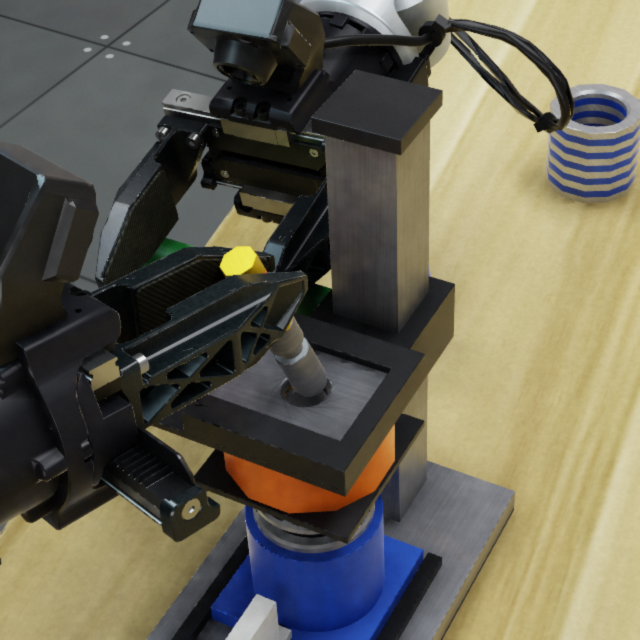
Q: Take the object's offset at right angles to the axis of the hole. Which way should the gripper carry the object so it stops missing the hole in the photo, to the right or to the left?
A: It should carry it to the left.
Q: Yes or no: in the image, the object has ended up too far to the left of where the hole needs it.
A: No
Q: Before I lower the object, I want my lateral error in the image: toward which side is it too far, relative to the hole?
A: The right.
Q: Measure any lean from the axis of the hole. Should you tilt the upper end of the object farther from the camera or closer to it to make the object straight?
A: farther
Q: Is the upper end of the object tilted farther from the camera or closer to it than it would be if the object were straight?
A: closer
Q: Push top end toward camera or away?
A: away
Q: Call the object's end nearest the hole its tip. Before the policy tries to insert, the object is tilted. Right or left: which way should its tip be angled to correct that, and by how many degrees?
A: Left, 17.5 degrees
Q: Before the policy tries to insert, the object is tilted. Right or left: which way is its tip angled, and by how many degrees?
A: Right, 17.5 degrees
